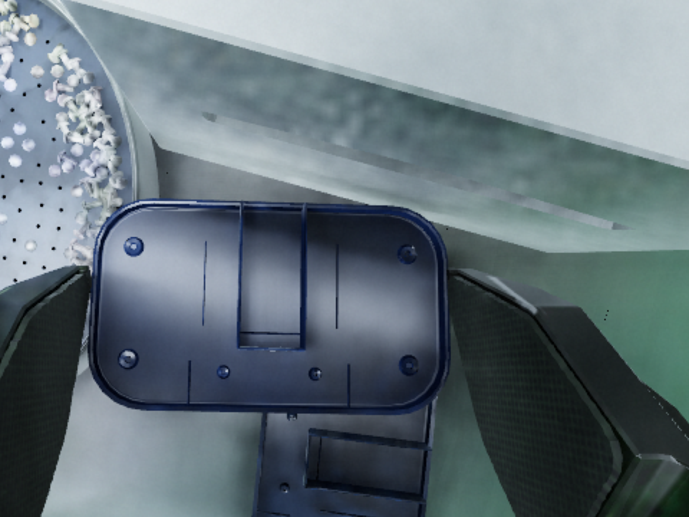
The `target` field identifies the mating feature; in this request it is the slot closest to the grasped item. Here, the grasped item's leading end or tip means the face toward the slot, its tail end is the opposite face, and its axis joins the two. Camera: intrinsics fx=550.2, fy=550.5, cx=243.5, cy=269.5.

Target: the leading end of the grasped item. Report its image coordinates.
x=271, y=202

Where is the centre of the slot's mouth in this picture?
x=417, y=171

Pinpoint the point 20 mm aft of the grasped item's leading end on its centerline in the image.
x=270, y=302

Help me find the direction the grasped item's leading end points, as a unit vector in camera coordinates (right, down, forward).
[0.02, -0.99, 0.13]

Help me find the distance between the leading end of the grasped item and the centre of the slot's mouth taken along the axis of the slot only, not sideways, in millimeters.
8

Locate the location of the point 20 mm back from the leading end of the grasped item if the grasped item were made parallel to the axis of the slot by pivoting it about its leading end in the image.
x=245, y=299

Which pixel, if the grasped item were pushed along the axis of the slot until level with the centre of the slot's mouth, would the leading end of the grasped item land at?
x=282, y=163

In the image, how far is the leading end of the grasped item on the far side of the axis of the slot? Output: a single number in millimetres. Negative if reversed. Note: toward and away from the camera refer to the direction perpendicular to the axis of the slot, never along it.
19

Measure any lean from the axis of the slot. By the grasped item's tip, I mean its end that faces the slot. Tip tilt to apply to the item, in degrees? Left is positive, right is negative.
-15°

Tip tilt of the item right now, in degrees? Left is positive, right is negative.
+15°

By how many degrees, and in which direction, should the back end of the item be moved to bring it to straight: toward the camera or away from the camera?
7°, away from the camera

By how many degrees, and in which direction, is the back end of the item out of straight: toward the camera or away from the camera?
7°, toward the camera
